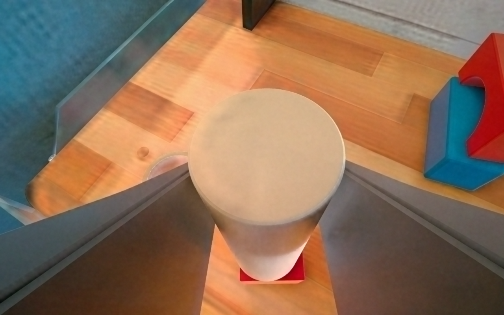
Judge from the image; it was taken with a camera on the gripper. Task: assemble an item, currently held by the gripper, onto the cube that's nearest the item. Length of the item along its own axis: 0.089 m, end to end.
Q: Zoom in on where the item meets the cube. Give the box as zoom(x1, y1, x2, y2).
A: zoom(170, 115, 370, 315)
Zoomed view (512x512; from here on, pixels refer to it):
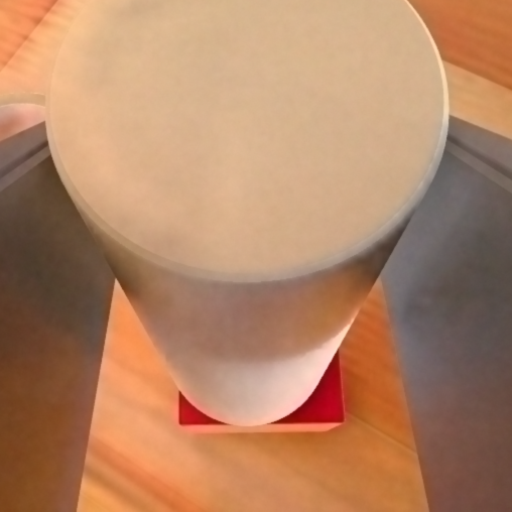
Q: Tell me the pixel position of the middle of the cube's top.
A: (258, 339)
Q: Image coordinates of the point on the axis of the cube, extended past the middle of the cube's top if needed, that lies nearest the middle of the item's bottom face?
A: (258, 337)
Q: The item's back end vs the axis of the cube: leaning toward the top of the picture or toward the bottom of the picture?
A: up
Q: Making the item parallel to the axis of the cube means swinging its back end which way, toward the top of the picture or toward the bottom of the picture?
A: down
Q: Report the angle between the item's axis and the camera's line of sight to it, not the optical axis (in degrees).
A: 11°
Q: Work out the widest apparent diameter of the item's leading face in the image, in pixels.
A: 168 px
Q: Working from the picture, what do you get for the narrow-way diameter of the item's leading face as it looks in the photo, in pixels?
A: 162 px
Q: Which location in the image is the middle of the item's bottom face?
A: (245, 338)
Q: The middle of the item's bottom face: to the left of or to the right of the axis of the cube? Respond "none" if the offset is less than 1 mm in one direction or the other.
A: left
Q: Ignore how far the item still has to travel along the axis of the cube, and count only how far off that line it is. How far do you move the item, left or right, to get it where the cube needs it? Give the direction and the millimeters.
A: 2.3 mm right
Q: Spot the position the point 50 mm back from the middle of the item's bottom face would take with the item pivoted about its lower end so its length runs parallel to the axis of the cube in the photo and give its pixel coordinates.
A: (246, 263)
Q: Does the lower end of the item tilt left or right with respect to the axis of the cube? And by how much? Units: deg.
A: 0°
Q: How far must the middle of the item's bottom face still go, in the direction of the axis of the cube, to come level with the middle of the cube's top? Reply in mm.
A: Unclear when looking along the axis: probably 0 to 13 mm. A side view would help.
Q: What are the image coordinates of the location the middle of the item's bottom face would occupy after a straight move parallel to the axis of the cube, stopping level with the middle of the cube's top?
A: (245, 340)
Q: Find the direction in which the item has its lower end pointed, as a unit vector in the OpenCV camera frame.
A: [0.04, 0.48, 0.88]
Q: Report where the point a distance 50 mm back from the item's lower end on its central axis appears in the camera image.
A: (245, 251)
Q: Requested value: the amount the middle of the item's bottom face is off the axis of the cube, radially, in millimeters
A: 2.3 mm
